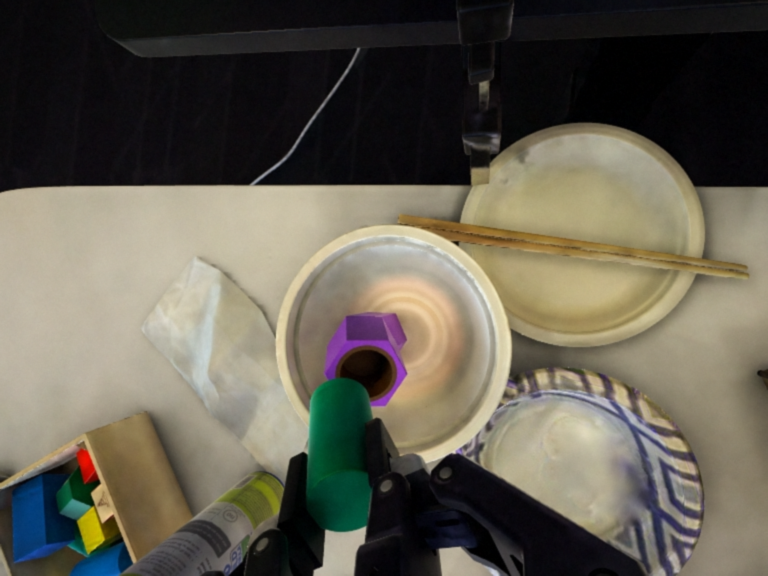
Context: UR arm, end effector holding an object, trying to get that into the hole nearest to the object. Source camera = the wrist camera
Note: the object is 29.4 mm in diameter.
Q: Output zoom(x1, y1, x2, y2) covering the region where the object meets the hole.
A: zoom(190, 290, 440, 540)
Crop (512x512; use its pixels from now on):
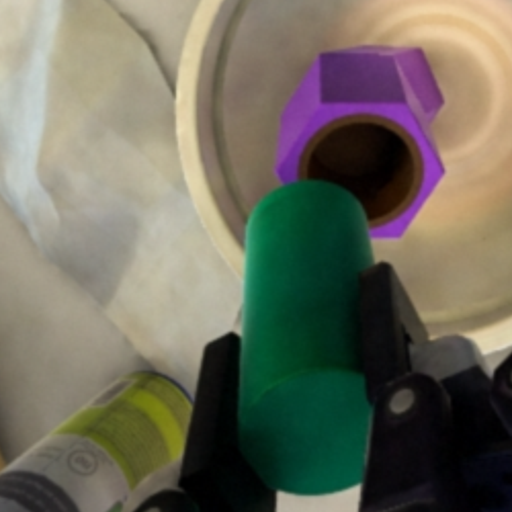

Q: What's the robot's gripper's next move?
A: Swing the object's rear end 3.2° left and 6.4° toward the camera, pivoting on its leading end. Shift the object 1.46 cm right. Then push it straight in.

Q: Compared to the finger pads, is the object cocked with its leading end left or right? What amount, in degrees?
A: left, 0.3°
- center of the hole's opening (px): (361, 172)
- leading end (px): (307, 231)
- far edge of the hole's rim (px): (362, 221)
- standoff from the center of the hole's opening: 3.06 cm
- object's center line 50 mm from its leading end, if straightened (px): (303, 370)
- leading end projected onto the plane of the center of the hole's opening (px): (308, 175)
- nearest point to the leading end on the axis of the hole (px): (367, 228)
